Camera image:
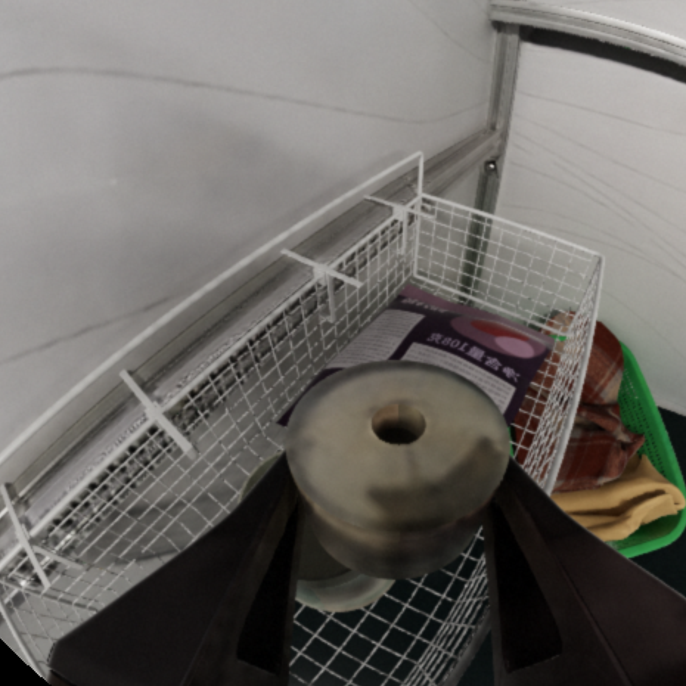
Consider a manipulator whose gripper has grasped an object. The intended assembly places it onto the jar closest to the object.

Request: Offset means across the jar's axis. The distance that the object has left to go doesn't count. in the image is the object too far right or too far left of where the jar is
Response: too far right

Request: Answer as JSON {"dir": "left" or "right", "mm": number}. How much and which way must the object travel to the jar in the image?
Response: {"dir": "left", "mm": 25.3}

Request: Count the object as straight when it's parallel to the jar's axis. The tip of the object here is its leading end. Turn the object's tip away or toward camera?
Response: away

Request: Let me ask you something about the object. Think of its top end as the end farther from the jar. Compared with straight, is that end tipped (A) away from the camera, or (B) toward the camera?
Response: A

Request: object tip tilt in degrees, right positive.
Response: -3

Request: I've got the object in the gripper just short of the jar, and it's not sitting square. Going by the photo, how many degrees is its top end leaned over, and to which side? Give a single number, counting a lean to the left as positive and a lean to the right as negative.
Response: -3°
